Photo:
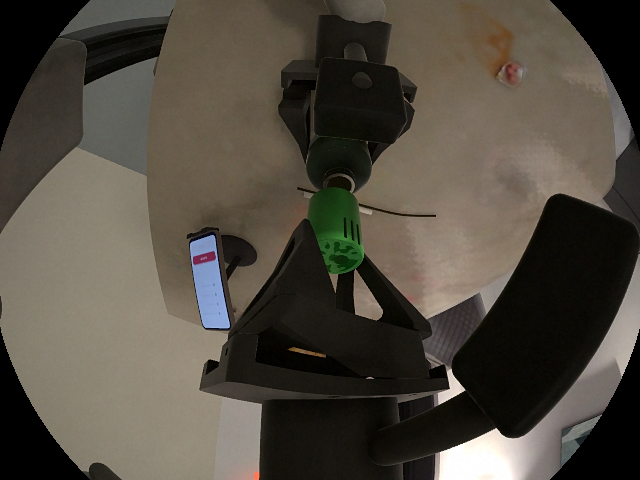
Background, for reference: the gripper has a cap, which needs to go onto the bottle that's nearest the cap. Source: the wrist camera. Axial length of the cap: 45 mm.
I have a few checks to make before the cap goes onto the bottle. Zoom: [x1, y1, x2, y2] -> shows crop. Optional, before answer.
[270, 150, 420, 300]
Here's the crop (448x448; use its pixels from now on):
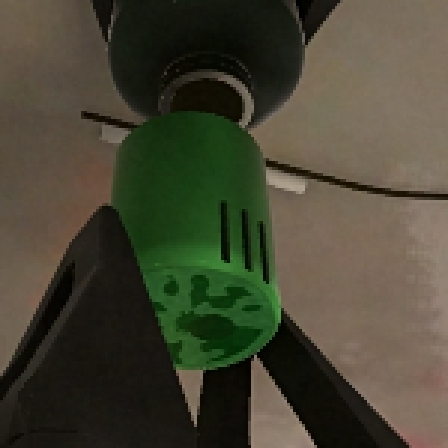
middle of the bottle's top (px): (206, 110)
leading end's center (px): (189, 171)
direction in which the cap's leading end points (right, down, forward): [0.05, -0.76, 0.65]
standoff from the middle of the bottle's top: 27.6 mm
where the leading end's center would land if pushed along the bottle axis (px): (190, 105)
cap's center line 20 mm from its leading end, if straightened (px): (188, 231)
